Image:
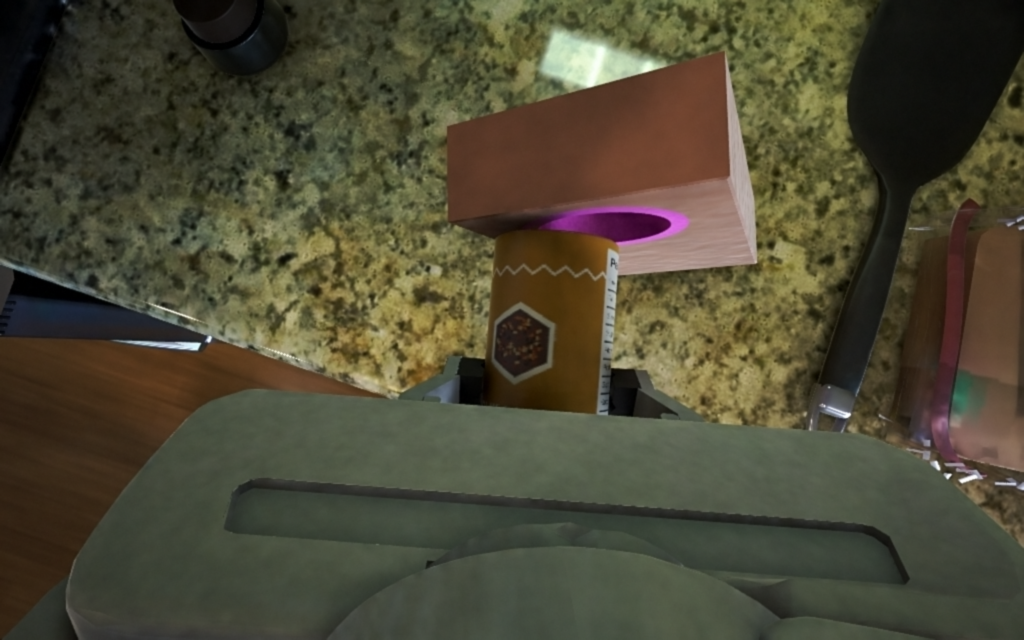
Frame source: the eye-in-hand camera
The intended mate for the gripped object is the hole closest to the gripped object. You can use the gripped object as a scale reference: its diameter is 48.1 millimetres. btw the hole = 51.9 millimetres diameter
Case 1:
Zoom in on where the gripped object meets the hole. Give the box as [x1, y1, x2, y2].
[410, 110, 800, 500]
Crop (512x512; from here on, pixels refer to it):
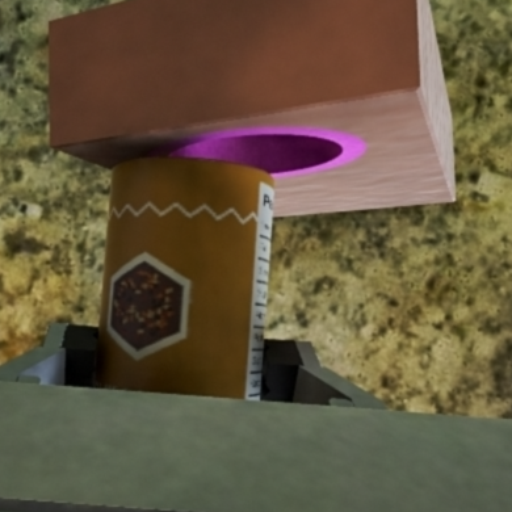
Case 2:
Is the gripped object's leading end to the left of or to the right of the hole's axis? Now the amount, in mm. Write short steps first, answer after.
Leading end at (192, 176), hole at (252, 157)
Gap along the axis ≈ 6.0 mm
Pushed straight in, it lands at (191, 156)
Its miss has a component of 60.8 px to the left
Scale that way ≈ 3.37 px/mm
Offset = 60.8 / 3.37 = 18.0 mm
Final answer: 18.0 mm left
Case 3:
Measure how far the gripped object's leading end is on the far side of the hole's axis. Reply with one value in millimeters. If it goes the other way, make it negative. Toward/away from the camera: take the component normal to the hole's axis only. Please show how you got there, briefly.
Leading end at (192, 176), hole at (252, 157)
Gap along the axis ≈ 6.0 mm
Pushed straight in, it lands at (191, 156)
Its miss has a component of 3.9 px nearer to the camera
Scale that way ≈ 0.78 px/mm
Offset = 3.9 / 0.78 = 5.0 mm
Final answer: -5.0
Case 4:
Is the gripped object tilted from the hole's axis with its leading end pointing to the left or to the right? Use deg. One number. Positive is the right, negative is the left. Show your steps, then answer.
Leading end at (192, 176)
50 mm back along its center line: (179, 344)
If it were straight, that would be at (196, 345)
The difference has a component of 16.3 px to the left
At about 3.42 px/mm, that's 16.3 / 3.42 = 4.8 mm
Its back end leans asin(4.8 / 50) = 6° that way, so its leading end points to the right
Final answer: 6
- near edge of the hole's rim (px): (256, 134)
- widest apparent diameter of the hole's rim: 175 px
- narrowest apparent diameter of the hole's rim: 40 px
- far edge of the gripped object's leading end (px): (195, 192)
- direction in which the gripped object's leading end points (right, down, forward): [0.08, -0.99, 0.06]
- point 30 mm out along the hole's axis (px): (255, 256)
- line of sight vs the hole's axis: 77°
